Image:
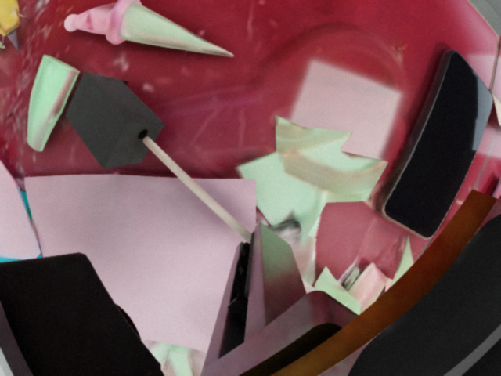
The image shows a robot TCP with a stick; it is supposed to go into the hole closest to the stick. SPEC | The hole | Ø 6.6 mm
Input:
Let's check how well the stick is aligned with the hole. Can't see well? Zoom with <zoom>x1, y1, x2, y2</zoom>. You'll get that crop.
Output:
<zoom>110, 100, 210, 200</zoom>
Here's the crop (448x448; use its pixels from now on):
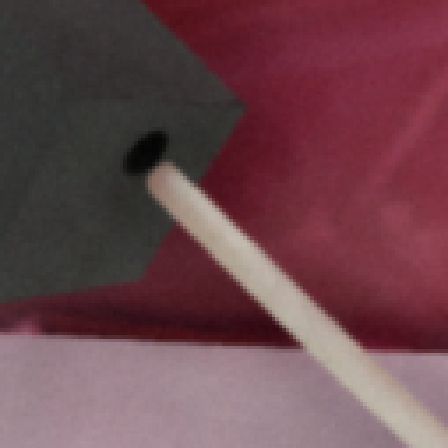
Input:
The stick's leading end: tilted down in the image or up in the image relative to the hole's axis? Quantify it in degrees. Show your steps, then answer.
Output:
Leading end at (158, 175)
30 mm back along its center line: (327, 341)
If it were straight, that would be at (323, 347)
The difference has a component of 6.6 px up in the image
At about 9.14 px/mm, that's 6.6 / 9.14 = 0.7 mm
Its rear end leans asin(0.7 / 30) = 1° that way, so its leading end points down in the image
Answer: down, 1 degree
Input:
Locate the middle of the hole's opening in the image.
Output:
(146, 153)
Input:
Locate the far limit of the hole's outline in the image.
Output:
(155, 163)
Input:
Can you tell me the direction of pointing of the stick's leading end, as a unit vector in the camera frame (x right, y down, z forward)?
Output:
[-0.74, -0.66, 0.08]
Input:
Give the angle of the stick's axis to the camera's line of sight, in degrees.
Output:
59 degrees
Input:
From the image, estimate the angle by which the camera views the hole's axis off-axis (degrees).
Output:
59 degrees
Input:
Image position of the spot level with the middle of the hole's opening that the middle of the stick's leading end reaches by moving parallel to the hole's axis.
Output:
(142, 158)
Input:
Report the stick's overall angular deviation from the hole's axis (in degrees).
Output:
2 degrees
